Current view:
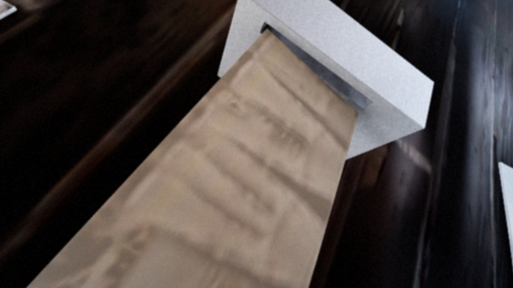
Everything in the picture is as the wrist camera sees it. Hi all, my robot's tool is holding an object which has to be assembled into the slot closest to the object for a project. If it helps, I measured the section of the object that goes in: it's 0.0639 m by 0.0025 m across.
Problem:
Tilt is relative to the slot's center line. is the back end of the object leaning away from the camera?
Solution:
no
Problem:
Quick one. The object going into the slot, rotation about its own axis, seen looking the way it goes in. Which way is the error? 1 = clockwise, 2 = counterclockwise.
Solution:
1
